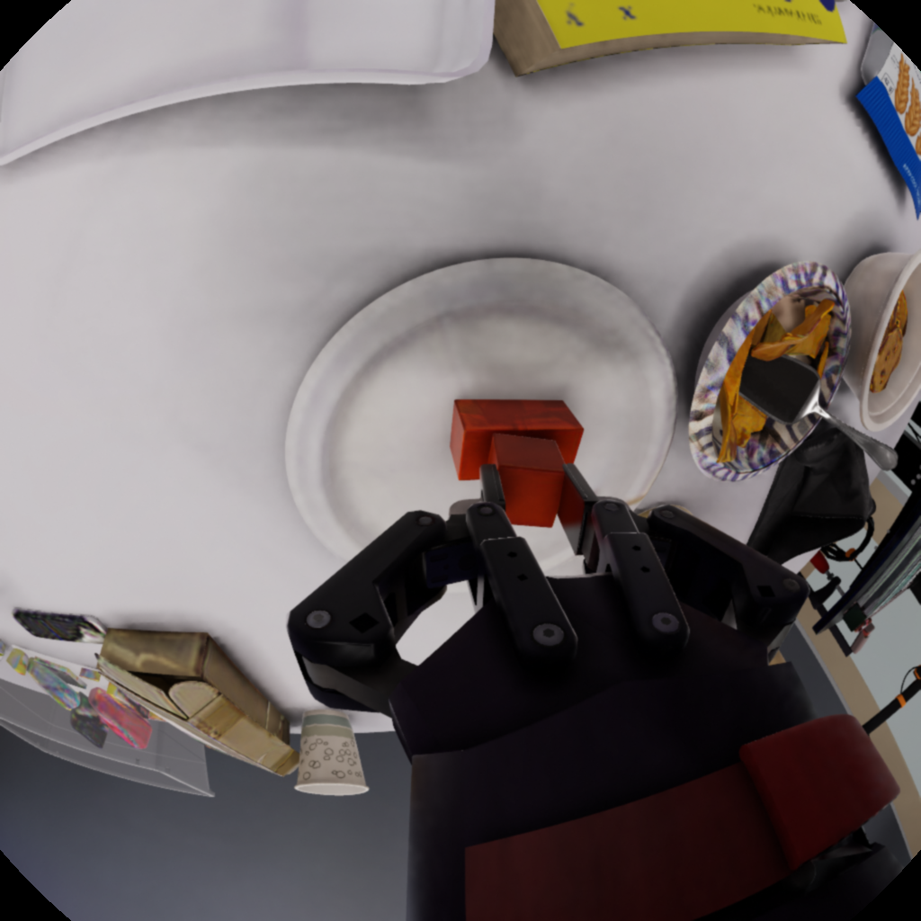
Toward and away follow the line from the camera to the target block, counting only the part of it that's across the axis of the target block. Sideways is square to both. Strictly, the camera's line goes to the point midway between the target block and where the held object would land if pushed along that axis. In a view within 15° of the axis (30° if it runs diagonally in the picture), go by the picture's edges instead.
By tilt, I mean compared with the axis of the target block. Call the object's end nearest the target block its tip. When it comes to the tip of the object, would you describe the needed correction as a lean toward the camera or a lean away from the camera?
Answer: Toward
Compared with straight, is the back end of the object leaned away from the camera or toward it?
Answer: Toward the camera
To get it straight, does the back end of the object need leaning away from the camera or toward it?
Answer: Away from the camera
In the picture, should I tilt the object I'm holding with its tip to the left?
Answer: Yes
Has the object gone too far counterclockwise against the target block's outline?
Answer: No
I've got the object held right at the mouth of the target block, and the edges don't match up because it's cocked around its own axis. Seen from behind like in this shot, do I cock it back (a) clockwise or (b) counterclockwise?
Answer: b
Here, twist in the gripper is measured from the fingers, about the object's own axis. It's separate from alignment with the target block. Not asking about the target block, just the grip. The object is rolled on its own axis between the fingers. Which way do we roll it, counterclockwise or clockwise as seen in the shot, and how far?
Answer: Counterclockwise, 7°
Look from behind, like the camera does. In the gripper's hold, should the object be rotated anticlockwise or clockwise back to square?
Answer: It should be rotated anticlockwise by 7 degrees.
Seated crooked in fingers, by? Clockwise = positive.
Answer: +7°
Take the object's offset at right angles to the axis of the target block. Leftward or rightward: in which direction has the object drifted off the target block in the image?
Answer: Leftward
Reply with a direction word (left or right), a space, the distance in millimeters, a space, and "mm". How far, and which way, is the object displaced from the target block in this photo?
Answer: left 3 mm
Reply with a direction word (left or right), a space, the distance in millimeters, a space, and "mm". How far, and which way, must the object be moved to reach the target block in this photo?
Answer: right 3 mm
